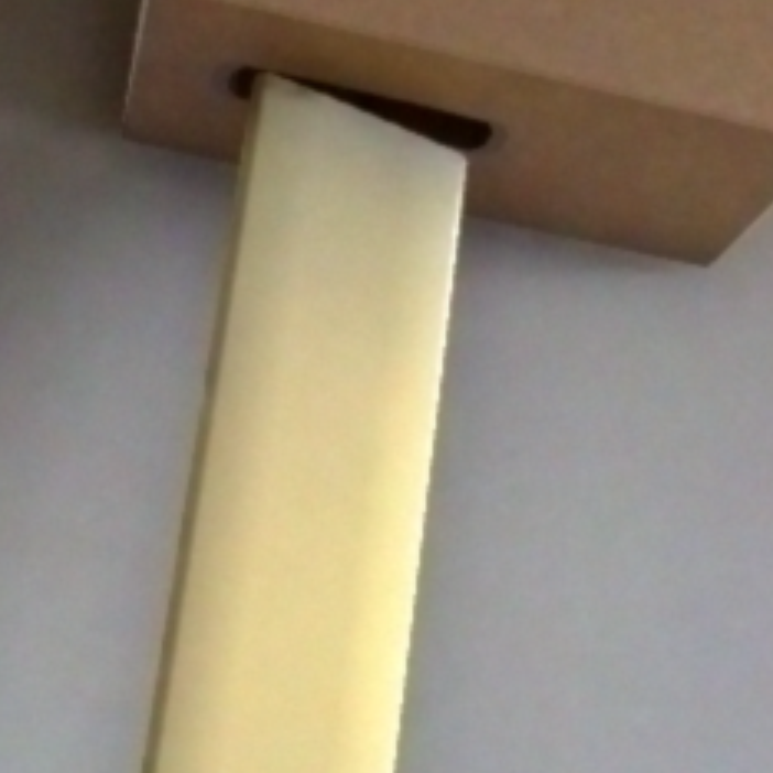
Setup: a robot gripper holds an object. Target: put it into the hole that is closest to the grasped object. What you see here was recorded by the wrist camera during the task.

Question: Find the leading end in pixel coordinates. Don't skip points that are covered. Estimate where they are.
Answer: [362, 121]

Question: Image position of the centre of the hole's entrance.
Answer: [360, 109]

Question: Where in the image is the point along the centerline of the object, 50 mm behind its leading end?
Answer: [304, 528]

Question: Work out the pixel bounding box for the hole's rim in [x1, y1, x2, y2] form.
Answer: [224, 62, 499, 154]

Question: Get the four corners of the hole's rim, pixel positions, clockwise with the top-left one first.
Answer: [234, 62], [499, 123], [480, 154], [224, 96]

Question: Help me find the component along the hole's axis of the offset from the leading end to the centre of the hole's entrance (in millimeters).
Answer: 2.3 mm

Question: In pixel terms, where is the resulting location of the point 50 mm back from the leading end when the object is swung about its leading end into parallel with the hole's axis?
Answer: [301, 556]

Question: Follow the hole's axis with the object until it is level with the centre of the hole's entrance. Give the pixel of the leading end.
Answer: [364, 102]

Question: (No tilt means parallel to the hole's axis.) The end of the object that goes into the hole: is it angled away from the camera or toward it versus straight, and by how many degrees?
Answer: Away from the camera, 9°

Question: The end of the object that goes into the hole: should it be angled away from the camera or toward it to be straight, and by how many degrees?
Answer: Toward the camera, 9°

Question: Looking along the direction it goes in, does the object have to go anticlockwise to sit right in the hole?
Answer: Yes

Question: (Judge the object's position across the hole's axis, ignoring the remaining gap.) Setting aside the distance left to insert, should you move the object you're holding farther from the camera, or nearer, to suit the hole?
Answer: Farther

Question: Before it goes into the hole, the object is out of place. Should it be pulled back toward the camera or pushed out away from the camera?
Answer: Pushed out
